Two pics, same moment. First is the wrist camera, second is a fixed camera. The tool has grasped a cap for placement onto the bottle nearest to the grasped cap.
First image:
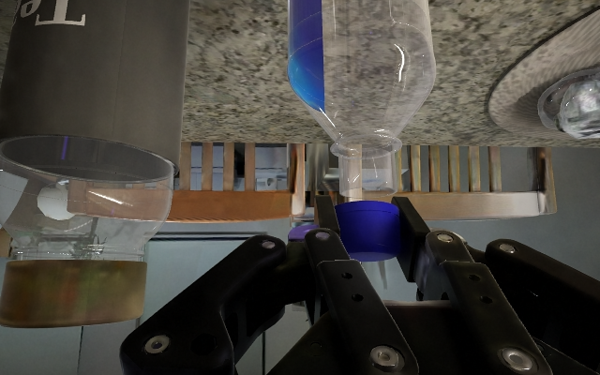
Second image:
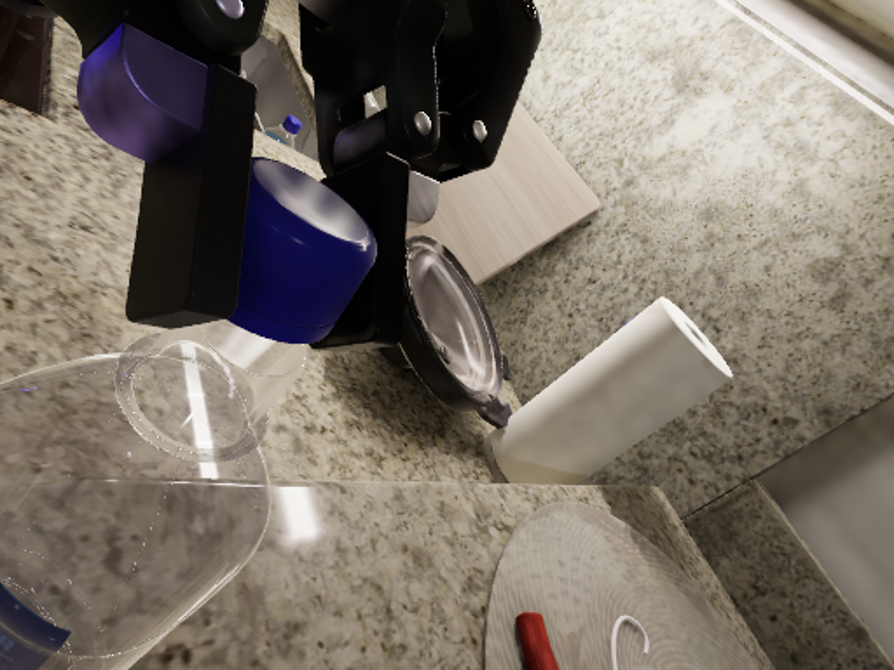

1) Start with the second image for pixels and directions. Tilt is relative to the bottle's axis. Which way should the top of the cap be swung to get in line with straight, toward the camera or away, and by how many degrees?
Toward the camera, 4°
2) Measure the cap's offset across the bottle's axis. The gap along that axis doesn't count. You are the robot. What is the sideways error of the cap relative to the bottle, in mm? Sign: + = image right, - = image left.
-4 mm
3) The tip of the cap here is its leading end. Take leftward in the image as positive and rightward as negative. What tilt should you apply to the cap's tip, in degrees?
6°
